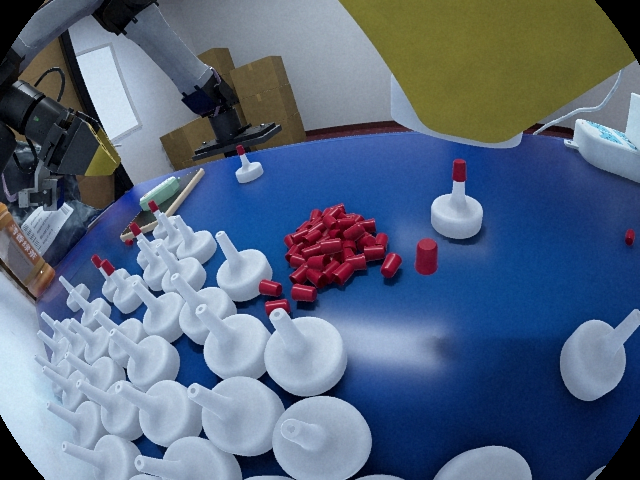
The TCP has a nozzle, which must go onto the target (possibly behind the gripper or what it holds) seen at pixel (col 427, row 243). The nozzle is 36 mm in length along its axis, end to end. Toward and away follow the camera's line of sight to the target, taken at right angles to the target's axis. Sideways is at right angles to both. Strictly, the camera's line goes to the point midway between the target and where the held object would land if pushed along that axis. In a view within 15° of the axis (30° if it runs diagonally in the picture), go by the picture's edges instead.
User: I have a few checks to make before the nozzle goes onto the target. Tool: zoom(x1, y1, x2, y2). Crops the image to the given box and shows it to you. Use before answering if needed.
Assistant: zoom(300, 70, 520, 290)
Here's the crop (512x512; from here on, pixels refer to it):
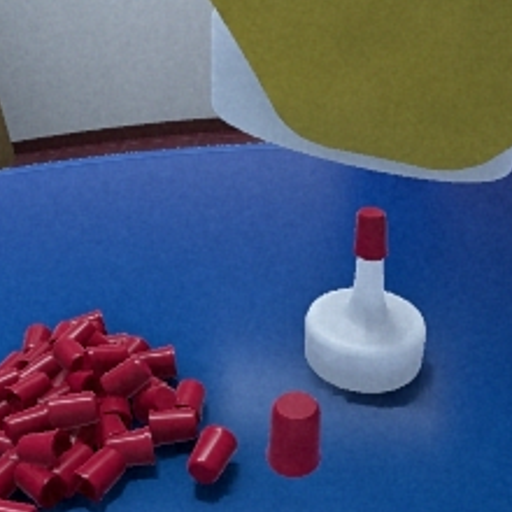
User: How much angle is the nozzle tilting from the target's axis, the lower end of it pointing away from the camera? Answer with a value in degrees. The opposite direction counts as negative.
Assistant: 0
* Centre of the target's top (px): x=296, y=404
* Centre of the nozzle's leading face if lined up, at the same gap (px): x=289, y=120
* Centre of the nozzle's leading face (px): x=364, y=120
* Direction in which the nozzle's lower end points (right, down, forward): [0.10, 0.73, 0.67]
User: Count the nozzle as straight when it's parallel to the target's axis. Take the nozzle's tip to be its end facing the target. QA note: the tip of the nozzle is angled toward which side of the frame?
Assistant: Left
